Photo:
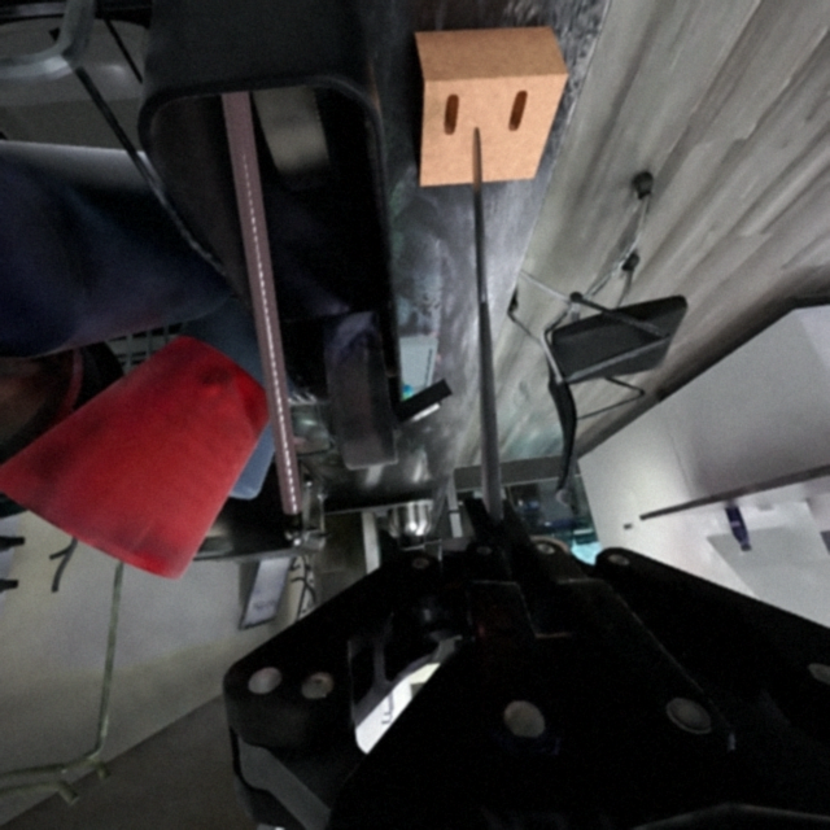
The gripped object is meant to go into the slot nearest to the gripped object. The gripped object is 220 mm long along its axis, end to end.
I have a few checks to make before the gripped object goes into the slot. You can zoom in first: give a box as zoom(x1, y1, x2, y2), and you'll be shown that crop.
zoom(370, 0, 640, 270)
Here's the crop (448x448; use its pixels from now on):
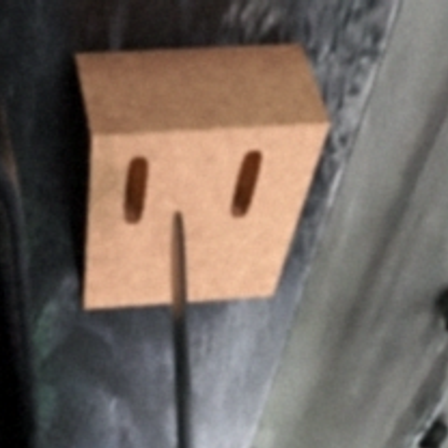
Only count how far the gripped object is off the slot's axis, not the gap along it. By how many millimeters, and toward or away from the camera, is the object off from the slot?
6 mm toward the camera.
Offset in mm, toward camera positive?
6 mm
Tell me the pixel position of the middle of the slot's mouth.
[135, 192]
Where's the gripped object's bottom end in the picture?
[175, 220]
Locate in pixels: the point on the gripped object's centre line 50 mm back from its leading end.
[181, 349]
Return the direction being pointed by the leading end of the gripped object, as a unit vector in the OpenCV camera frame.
[0.01, -0.94, 0.34]
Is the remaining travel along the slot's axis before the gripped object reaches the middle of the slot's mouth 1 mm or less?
no
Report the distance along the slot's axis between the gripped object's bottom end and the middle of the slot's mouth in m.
0.025 m
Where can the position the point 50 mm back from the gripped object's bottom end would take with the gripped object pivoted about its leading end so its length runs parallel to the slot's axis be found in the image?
[206, 348]
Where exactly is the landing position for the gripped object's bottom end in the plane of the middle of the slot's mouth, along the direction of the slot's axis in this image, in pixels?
[161, 162]
